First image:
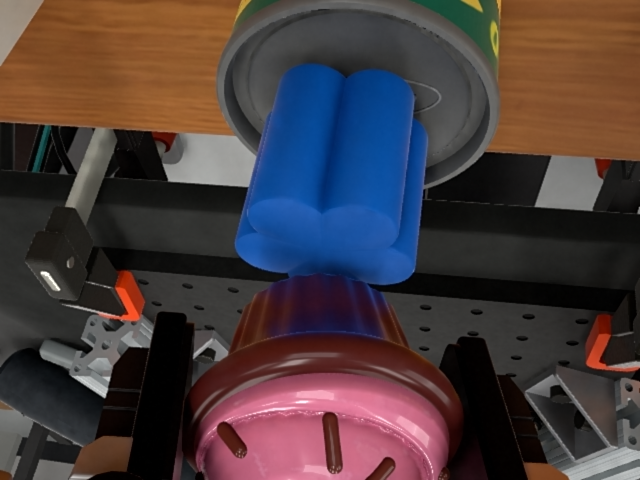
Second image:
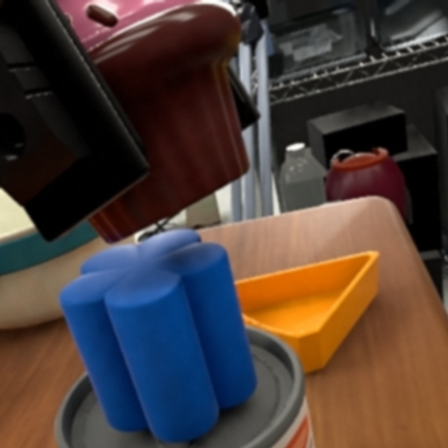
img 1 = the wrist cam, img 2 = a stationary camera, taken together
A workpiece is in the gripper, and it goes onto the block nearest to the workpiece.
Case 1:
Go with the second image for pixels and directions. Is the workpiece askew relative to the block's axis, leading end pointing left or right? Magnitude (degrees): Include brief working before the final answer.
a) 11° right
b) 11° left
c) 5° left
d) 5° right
Leading end at (178, 208)
30 mm back along its center line: (109, 71)
If it were straight, that would be at (136, 55)
The difference has a component of 30.0 px left
At about 5.28 px/mm, that's 30.0 / 5.28 = 5.7 mm
Its rear end leans asin(5.7 / 30) = 11° that way, so its leading end points right
=> a
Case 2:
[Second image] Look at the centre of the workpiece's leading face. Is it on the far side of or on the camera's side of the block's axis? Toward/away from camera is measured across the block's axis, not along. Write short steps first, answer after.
The second image: leading end at (178, 208), block at (140, 264)
The first image: leading end at (317, 326), block at (323, 252)
Let g be the gap along the axis, d the offset away from the second image's camera, and s the offset to the right in the second image
s ≈ 11.2 mm
In the second image it looks 8.6 mm out along the axis: 0.93 g + 0.37 d - 0.02 s = 8.6
In the first image it looks 1.6 mm across the axis (right is positive): 0.89 d + 0.45 s = 1.6
Solving: g = 11.0 mm, d = -3.9 mm
=> camera's side
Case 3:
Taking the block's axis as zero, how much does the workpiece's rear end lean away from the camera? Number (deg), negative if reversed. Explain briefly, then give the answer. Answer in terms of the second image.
If it were straight, the workpiece would be seen about 73° from end-on
It's seen about 88° from end-on
Its rear end leans 88 - 73 = 15° away from the camera, so its leading end points towards the camera
=> 15
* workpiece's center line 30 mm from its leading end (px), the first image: (322, 453)
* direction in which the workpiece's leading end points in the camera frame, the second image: [0.47, 0.87, 0.17]
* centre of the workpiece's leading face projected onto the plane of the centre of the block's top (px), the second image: (191, 256)
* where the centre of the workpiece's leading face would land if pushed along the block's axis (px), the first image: (325, 280)
